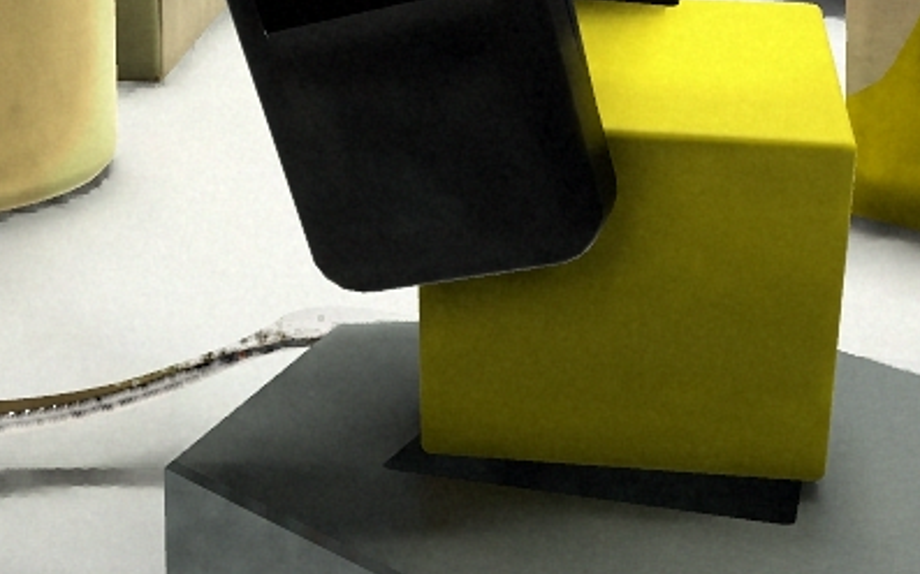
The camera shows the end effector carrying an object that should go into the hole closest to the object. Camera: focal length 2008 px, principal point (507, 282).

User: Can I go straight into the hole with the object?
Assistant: No. Swing the object's tail end 12° away from the viewer, pivoting on its lower end. Roll it 9° clockwise, as seen from its tail end. Move the object 0.6 mm to the left and 2.9 mm toward the viewer. Then guide it straight in.
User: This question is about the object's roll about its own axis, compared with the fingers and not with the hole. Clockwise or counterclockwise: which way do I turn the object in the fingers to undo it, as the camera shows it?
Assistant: clockwise
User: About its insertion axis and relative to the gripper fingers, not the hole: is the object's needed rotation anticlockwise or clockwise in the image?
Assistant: clockwise
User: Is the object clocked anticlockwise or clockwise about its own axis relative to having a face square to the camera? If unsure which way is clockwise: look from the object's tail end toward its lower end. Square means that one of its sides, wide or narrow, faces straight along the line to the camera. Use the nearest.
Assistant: clockwise
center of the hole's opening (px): (622, 432)
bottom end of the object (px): (632, 378)
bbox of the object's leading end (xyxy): [426, 290, 820, 485]
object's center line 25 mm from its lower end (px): (643, 102)
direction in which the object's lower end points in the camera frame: [0.00, 0.88, 0.48]
